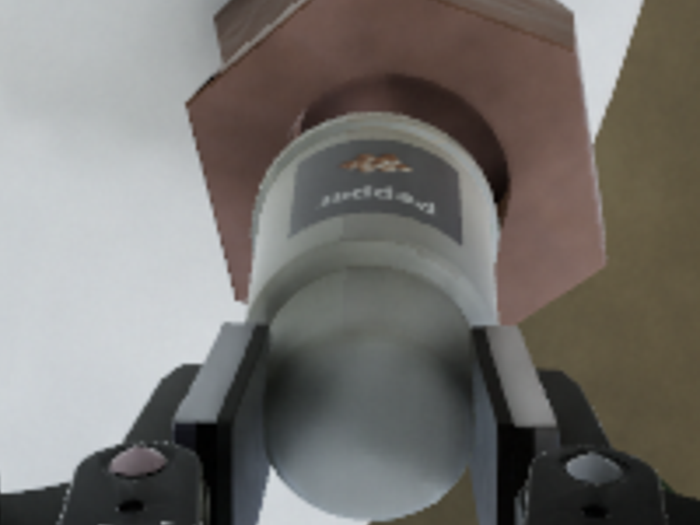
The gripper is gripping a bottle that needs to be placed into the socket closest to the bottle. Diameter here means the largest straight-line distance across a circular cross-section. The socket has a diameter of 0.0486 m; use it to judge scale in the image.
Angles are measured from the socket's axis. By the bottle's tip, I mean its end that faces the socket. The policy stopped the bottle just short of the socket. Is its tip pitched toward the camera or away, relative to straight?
Its tip is pitched away from the camera.
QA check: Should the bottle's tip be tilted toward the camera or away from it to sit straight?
The tip should be tilted 6° toward the camera.
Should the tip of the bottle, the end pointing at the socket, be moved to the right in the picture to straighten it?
Yes
